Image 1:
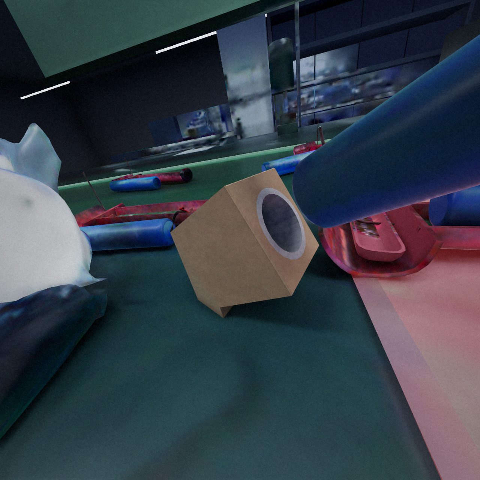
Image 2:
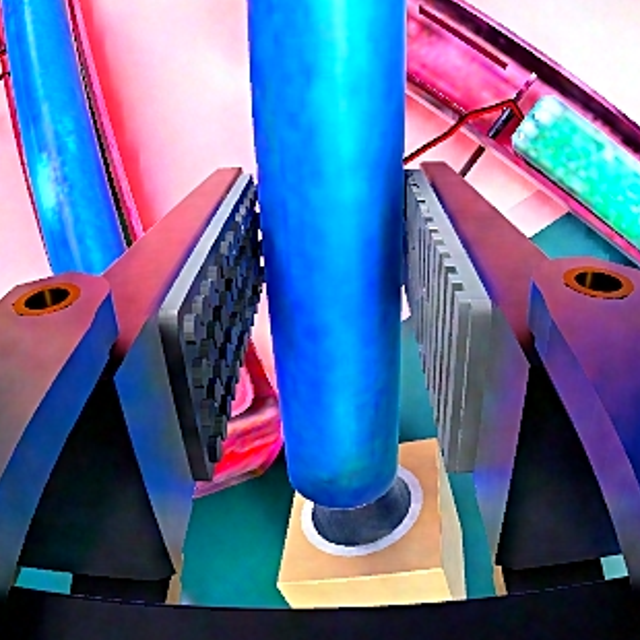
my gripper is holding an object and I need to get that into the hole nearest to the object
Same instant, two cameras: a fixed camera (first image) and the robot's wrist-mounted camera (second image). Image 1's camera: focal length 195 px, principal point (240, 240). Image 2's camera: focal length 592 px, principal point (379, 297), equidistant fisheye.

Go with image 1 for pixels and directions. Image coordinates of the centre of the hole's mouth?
(283, 222)
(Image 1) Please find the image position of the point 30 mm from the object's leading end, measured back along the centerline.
(429, 140)
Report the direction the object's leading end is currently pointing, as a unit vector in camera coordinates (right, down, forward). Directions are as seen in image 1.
[-0.51, 0.21, 0.83]
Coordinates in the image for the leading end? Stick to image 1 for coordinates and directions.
(314, 195)
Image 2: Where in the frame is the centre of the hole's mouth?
(360, 505)
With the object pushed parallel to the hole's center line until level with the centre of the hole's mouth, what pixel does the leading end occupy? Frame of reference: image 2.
(361, 517)
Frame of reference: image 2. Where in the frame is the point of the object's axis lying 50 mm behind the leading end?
(333, 274)
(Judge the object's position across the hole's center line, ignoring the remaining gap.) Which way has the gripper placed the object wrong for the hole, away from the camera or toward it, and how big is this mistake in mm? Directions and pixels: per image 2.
Toward the camera, 3.8 mm.
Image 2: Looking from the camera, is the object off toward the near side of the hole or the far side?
Near side
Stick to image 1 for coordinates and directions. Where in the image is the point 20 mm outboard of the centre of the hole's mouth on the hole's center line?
(331, 198)
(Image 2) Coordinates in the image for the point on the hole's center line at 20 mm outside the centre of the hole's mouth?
(337, 449)
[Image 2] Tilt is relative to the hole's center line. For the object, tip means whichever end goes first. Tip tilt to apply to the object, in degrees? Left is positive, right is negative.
-13°
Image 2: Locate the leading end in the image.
(343, 473)
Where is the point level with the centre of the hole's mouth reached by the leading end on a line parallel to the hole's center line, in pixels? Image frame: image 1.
(278, 214)
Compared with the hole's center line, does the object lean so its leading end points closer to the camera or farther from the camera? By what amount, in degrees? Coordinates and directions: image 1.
farther, 14°
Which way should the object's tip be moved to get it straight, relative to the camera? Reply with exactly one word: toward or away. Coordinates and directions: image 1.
toward
